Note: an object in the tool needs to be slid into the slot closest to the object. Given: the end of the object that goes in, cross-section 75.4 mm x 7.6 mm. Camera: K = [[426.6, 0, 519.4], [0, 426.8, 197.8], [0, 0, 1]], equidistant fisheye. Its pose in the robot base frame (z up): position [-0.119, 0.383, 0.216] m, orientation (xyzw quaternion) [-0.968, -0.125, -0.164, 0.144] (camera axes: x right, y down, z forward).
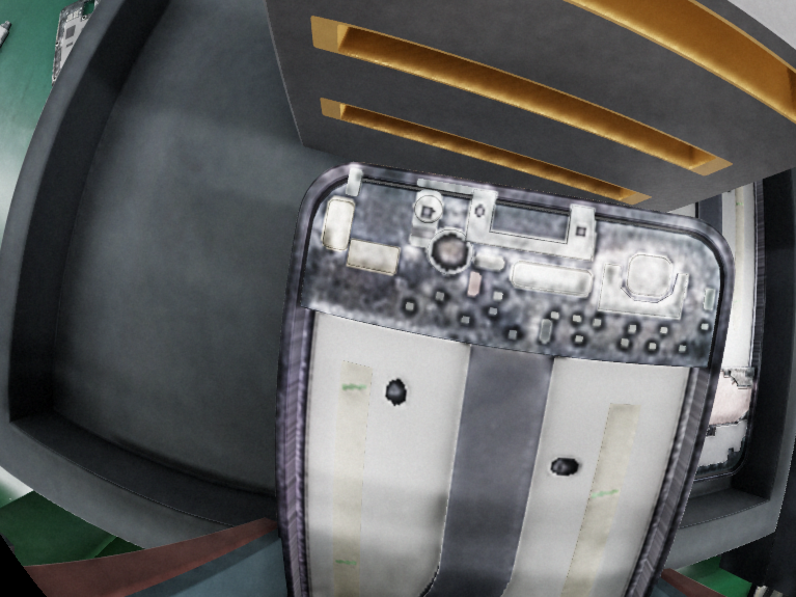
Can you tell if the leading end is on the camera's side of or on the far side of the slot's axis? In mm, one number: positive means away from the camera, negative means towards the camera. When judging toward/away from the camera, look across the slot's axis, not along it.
0.6
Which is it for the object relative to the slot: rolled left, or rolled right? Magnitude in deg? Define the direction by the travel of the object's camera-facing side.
left, 16.5 degrees
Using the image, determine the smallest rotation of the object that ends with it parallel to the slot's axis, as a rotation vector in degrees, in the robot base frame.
[-9, 0, -3]
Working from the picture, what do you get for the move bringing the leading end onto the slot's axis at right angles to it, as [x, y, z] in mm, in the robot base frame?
[0.1, 0.0, 0.6]
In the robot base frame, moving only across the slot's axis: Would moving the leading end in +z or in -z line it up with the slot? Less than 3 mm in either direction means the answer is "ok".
ok
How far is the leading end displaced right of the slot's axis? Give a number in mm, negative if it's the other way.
-0.3
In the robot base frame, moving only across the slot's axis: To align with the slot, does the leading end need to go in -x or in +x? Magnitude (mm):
+x, 0.1 mm
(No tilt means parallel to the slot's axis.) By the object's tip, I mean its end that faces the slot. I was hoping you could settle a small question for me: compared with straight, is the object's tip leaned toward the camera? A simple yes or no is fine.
Yes
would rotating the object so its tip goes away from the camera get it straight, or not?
yes
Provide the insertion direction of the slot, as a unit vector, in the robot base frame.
[-0.04, 1.00, 0.00]
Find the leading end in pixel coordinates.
(529, 192)
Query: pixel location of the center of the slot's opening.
(545, 102)
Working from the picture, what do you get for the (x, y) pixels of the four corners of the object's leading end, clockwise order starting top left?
(334, 156), (719, 220), (700, 224), (348, 166)
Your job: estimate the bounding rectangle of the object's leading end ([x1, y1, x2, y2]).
[334, 156, 719, 224]
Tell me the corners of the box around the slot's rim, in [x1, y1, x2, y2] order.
[337, 22, 718, 169]
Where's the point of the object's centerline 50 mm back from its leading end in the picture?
(484, 475)
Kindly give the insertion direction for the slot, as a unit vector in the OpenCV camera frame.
[0.16, -0.94, 0.31]
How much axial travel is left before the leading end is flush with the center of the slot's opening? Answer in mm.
17.2 mm
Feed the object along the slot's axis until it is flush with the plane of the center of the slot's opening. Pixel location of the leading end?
(544, 103)
